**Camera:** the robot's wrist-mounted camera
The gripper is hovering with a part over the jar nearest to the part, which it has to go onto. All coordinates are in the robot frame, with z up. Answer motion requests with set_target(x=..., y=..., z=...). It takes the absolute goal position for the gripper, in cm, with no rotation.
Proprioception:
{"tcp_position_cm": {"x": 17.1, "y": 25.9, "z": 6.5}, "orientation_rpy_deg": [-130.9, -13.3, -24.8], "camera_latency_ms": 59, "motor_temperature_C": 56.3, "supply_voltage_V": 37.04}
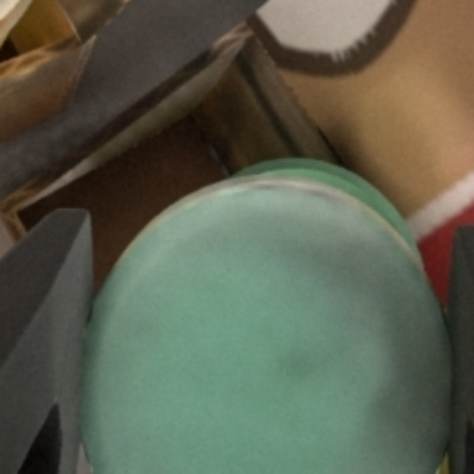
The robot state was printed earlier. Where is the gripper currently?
{"x": 17.1, "y": 25.9, "z": 6.5}
